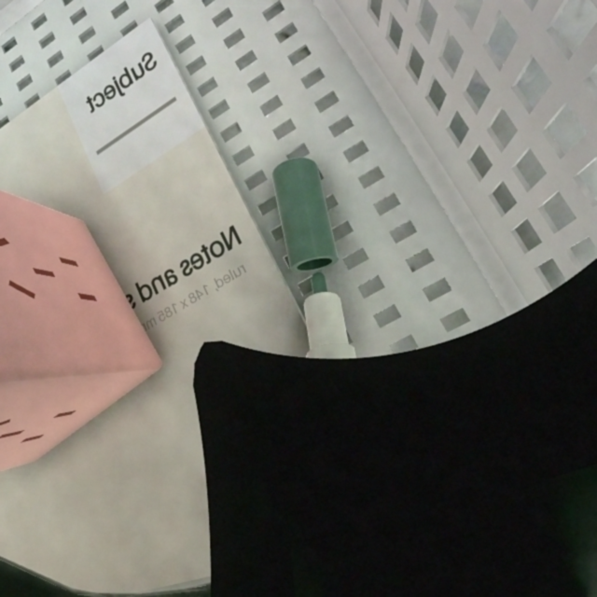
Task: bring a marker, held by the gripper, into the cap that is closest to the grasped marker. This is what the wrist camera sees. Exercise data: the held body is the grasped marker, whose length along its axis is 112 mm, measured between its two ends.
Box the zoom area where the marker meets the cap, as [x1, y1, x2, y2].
[250, 240, 410, 400]
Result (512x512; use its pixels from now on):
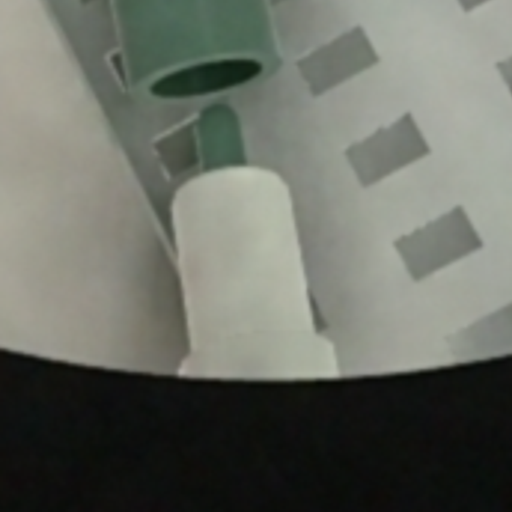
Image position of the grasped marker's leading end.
(215, 109)
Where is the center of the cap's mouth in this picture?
(206, 78)
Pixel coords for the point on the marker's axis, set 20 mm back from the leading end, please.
(250, 323)
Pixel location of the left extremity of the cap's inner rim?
(149, 91)
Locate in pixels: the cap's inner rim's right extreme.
(263, 66)
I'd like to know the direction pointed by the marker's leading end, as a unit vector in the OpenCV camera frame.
[-0.12, -0.88, 0.46]
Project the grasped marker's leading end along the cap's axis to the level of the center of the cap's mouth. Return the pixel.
(207, 71)
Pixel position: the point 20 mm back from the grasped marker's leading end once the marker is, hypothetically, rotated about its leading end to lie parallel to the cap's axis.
(263, 337)
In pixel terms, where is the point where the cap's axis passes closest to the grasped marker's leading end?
(214, 115)
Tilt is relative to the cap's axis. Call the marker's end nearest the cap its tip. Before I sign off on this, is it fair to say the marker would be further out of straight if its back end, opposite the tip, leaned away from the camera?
No
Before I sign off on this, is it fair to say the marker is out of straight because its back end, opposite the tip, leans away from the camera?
No
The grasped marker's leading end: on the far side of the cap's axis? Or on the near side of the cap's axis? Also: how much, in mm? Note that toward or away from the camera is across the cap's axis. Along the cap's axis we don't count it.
Near side, 2.3 mm
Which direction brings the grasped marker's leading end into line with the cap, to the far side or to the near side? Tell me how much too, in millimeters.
Far side, 2.3 mm
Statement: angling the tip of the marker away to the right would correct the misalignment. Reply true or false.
false
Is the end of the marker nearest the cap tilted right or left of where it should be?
right
